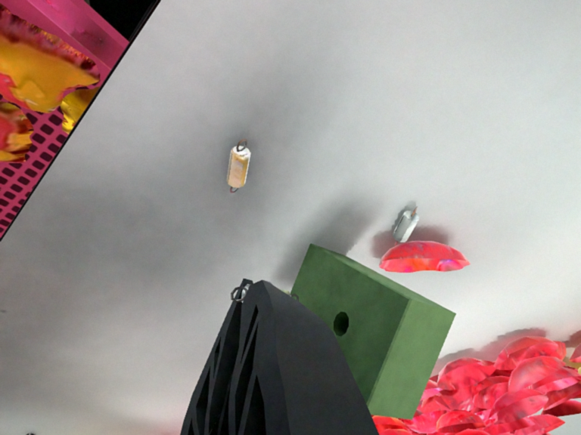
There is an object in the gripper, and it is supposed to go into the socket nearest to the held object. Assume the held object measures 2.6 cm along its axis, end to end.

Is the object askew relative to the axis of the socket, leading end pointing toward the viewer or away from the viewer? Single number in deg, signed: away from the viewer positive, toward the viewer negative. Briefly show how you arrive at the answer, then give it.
Leading end at (298, 302)
20 mm back along its center line: (248, 295)
If it were straight, that would be at (247, 288)
The difference has a component of 2.1 px toward the viewer
At about 1.2 px/mm, that's 2.1 / 1.2 = 1.8 mm
Its rear end leans asin(1.8 / 20) = 5° that way, so its leading end points away from the viewer
Answer: 5

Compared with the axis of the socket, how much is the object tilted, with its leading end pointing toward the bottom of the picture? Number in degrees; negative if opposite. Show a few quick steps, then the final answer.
Leading end at (298, 302)
20 mm back along its center line: (248, 295)
If it were straight, that would be at (247, 288)
The difference has a component of 6.7 px toward the bottom of the picture
At about 3.15 px/mm, that's 6.7 / 3.15 = 2.1 mm
Its rear end leans asin(2.1 / 20) = 6° that way, so its leading end points toward the top of the picture
Answer: -6

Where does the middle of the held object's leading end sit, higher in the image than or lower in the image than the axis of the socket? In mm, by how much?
3.7 mm higher

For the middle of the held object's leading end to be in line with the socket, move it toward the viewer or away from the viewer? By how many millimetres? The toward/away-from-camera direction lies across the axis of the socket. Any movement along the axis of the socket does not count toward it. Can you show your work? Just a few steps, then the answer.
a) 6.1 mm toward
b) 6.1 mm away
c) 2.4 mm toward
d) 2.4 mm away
Leading end at (298, 302), socket at (340, 323)
Gap along the axis ≈ 24.6 mm
Pushed straight in, it lands at (352, 316)
Its miss has a component of 10.0 px toward the viewer
Scale that way ≈ 1.64 px/mm
Offset = 10.0 / 1.64 = 6.1 mm
Answer: b

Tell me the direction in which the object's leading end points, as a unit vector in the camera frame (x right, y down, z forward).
[0.82, 0.23, 0.53]

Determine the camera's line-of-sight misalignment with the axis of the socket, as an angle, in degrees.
52

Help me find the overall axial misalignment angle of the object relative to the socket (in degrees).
8
